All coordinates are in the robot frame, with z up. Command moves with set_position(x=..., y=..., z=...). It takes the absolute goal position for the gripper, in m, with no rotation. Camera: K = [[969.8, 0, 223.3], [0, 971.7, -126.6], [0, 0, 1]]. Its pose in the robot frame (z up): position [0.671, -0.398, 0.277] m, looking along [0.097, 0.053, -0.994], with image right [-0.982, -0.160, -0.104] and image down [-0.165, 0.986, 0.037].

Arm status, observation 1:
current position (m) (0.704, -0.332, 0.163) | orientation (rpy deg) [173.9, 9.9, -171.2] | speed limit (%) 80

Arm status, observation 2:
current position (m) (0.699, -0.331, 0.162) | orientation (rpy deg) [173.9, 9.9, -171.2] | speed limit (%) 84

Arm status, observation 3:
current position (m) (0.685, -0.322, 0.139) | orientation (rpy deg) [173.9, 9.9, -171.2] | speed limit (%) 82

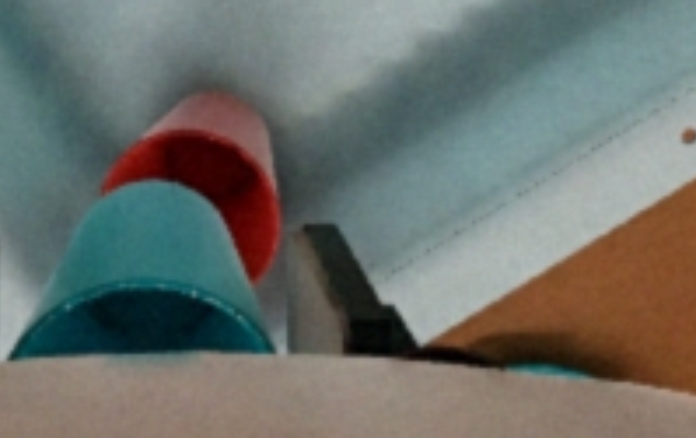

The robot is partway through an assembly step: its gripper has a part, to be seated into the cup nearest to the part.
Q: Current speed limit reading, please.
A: 82%
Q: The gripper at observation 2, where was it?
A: (0.699, -0.331, 0.162)
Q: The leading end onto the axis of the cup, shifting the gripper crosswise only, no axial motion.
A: set_position(x=0.682, y=-0.316, z=0.139)
